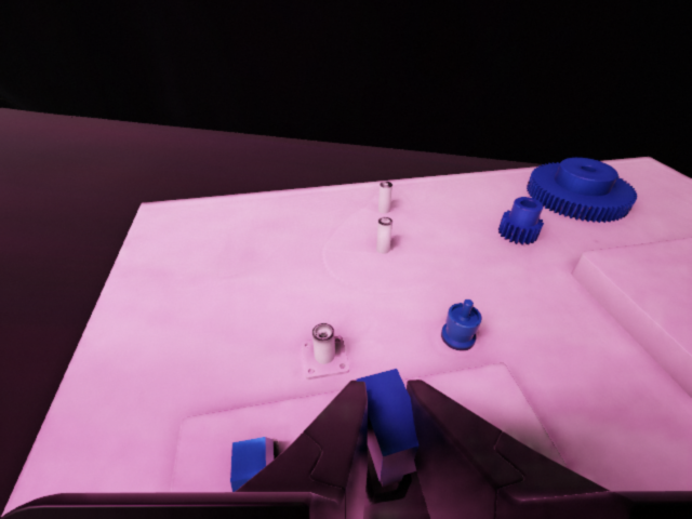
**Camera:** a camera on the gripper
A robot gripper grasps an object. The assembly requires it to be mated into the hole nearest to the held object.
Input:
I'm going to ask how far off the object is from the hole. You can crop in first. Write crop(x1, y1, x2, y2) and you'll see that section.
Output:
crop(300, 379, 440, 519)
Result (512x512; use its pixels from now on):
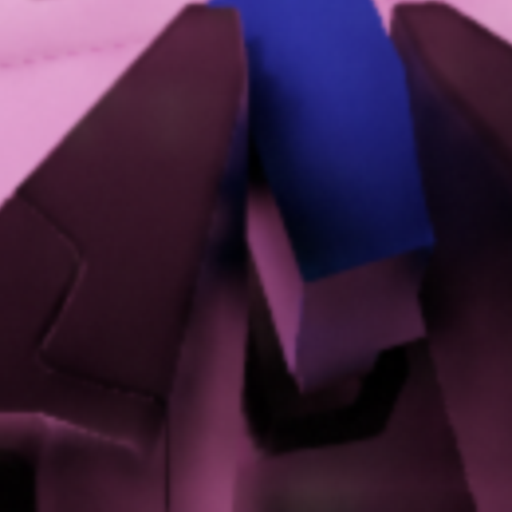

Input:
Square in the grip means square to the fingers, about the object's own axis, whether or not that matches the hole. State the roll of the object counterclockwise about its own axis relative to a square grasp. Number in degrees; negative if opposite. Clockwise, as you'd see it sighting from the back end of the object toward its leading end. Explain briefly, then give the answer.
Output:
Across its leading end, its midline runs from x=266, y=286 to x=356, y=258
Square in the fingers, that would run from x=263, y=272 to x=359, y=272
So it's rolled about 16° counterclockwise
Answer: 16

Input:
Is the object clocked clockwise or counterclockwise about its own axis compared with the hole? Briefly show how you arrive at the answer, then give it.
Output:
Across its leading end, its midline runs from x=266, y=286 to x=356, y=258
Matched to the hole, that would run from x=265, y=281 to x=357, y=262
So it's rolled about 5° counterclockwise
Answer: Counterclockwise

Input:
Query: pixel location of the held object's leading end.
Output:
x=311, y=272

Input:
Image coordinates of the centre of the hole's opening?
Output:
x=302, y=287

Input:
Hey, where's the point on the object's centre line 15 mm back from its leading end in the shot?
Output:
x=322, y=185

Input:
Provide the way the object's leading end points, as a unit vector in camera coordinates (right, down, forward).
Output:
[0.02, 0.77, 0.64]

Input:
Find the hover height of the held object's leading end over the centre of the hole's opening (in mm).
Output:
2.2

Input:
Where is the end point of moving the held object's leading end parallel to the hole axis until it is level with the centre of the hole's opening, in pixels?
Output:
x=309, y=283

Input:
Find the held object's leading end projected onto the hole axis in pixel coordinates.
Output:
x=304, y=276
